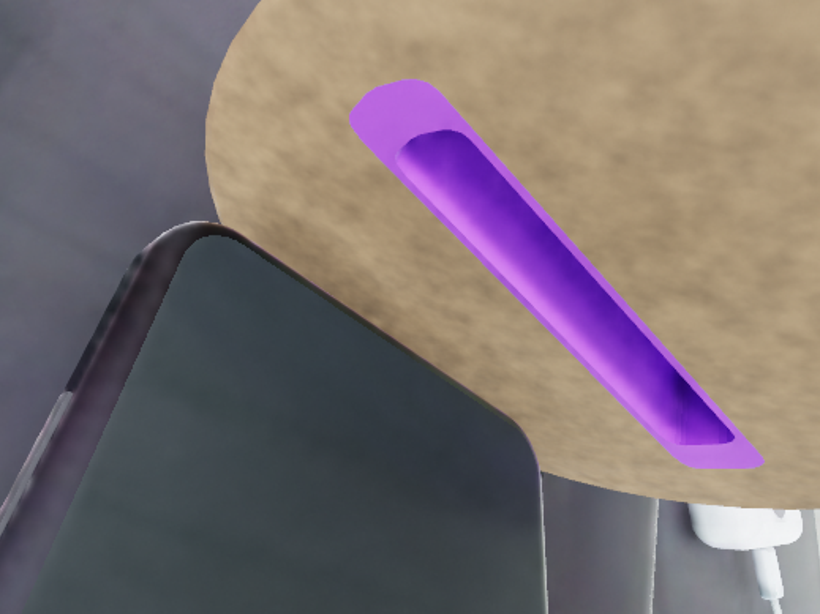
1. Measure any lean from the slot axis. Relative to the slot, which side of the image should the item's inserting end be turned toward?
Right

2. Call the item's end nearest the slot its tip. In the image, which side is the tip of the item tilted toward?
Left

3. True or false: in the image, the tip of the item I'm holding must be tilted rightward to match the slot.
True

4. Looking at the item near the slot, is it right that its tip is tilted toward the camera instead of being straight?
No

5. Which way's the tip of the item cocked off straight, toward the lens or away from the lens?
Away

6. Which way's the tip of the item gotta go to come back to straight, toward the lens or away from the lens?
Toward

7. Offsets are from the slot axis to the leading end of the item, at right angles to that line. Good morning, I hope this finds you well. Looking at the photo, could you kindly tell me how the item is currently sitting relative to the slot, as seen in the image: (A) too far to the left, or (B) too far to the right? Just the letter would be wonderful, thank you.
A

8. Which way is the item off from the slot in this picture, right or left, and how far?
Left, 28.6 mm

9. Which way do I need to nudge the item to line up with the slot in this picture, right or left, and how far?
Right, 28.6 mm

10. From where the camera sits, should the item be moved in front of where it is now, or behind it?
in front
